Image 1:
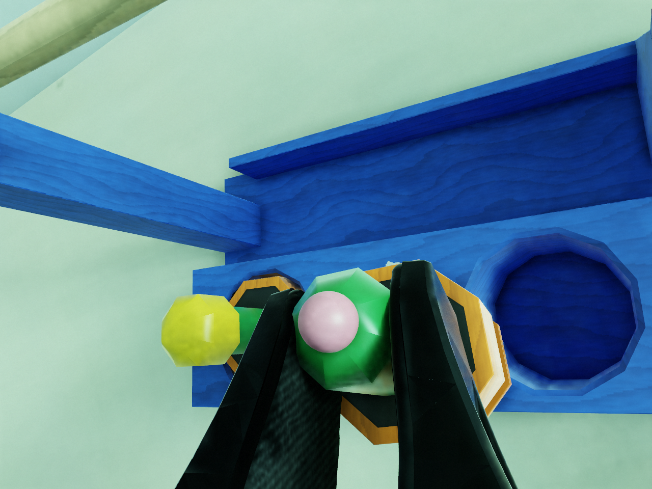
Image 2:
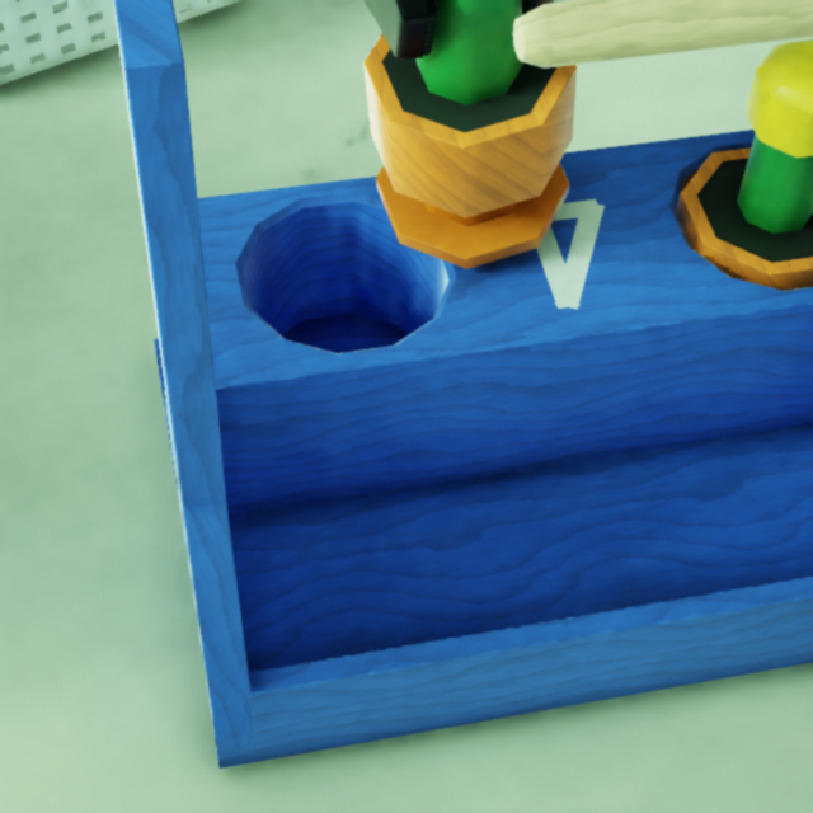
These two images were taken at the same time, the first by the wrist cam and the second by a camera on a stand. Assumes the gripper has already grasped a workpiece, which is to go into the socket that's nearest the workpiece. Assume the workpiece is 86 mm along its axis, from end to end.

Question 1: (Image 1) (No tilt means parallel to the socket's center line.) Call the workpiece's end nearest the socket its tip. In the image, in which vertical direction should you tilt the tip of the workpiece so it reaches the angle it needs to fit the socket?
Up

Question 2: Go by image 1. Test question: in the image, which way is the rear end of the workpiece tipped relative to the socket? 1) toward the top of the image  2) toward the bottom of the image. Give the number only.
1

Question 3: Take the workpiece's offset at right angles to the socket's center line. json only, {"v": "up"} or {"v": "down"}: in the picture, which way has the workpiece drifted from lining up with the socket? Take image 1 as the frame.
{"v": "down"}

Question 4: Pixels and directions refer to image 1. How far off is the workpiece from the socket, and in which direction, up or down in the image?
15.7 mm down

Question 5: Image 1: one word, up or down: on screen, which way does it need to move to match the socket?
up

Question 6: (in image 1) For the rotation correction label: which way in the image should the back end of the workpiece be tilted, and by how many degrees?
Left, 6°

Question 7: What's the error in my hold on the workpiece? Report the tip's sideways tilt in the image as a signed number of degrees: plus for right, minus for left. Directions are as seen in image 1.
-6°

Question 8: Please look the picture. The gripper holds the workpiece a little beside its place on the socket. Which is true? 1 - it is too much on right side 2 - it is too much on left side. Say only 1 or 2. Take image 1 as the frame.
2

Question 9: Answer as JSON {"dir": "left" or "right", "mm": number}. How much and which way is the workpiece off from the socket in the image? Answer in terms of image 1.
{"dir": "left", "mm": 30.7}

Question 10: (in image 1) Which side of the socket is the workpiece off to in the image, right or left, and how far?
Left, 30.7 mm
